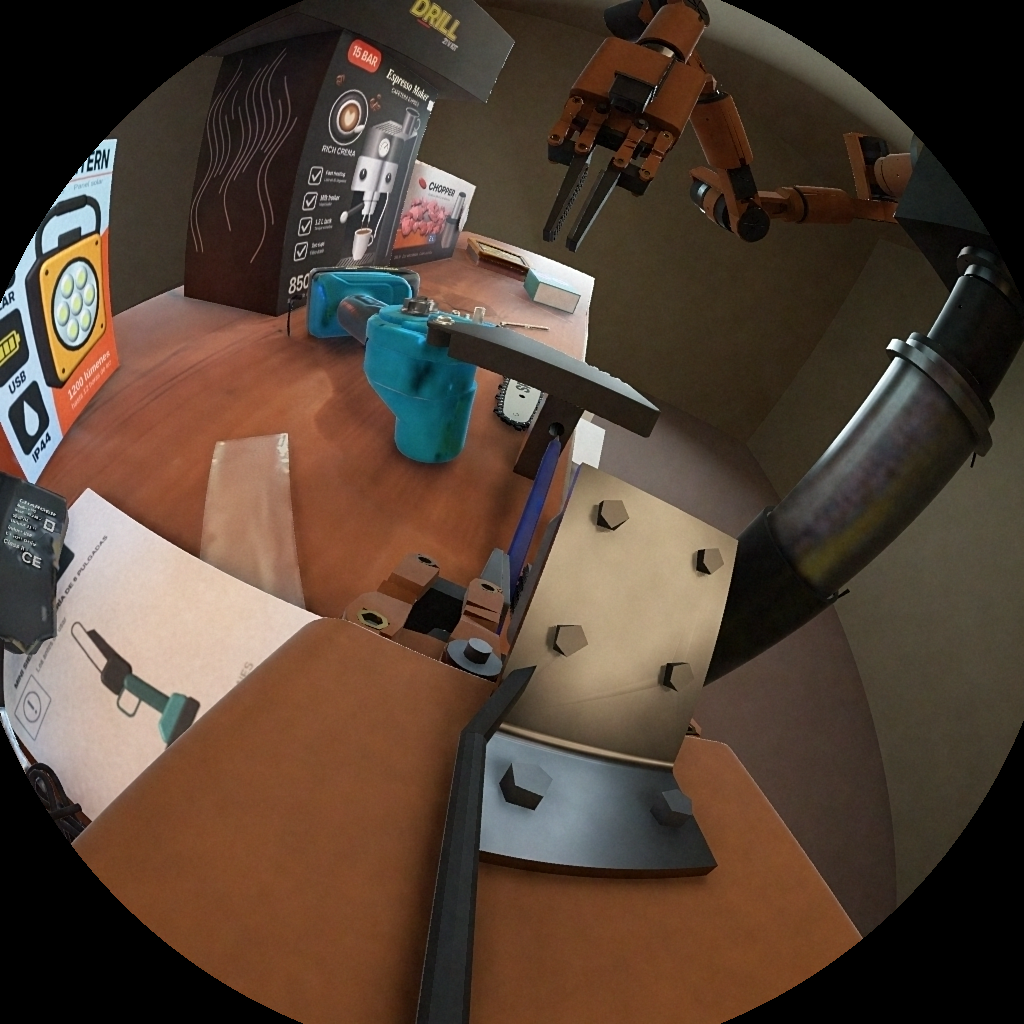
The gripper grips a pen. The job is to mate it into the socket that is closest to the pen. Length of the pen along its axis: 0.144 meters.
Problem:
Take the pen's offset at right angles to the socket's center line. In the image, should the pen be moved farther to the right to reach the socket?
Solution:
No
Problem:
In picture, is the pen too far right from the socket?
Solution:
Yes
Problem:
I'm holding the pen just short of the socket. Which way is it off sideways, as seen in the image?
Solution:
Right.
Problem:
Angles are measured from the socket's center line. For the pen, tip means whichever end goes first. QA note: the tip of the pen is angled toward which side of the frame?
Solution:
Right
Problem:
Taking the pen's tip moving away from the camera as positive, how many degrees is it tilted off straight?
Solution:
-12°
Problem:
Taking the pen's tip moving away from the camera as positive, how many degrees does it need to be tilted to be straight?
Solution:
12°
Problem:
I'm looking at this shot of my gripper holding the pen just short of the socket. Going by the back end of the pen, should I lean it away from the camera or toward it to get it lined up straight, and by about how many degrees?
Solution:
Toward the camera, 12°
